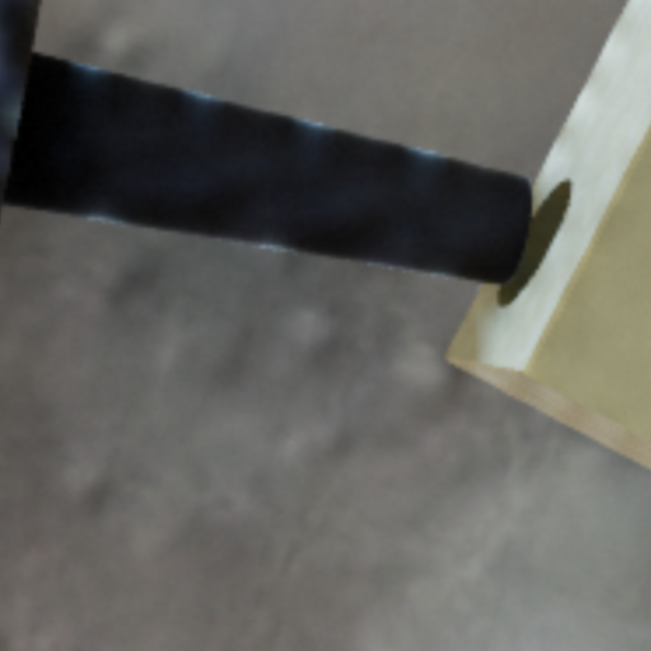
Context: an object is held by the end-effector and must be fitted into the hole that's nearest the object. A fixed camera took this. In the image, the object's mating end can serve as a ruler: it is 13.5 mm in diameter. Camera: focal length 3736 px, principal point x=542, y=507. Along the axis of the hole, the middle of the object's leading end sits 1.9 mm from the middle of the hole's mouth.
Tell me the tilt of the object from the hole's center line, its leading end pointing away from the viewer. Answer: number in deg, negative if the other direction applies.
-1

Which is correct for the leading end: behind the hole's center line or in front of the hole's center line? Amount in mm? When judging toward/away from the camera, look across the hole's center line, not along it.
0.3 mm behind

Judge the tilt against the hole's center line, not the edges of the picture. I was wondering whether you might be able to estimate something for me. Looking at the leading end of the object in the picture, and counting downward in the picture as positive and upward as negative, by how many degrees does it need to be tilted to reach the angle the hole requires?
+17°

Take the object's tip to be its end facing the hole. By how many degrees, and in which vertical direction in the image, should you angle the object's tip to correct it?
17° down

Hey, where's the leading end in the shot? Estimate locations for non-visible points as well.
x=519, y=232

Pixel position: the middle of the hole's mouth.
x=534, y=243

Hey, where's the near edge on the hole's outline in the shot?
x=548, y=251

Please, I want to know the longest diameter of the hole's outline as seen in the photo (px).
146

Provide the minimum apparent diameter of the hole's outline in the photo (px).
31

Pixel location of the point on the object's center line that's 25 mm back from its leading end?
x=287, y=184

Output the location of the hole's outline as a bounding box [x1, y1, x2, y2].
[497, 179, 572, 307]

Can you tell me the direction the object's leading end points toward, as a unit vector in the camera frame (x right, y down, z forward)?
[0.96, 0.18, 0.21]

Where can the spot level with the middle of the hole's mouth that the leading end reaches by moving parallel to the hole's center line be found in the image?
x=535, y=240

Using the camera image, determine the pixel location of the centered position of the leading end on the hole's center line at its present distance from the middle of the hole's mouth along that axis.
x=519, y=234
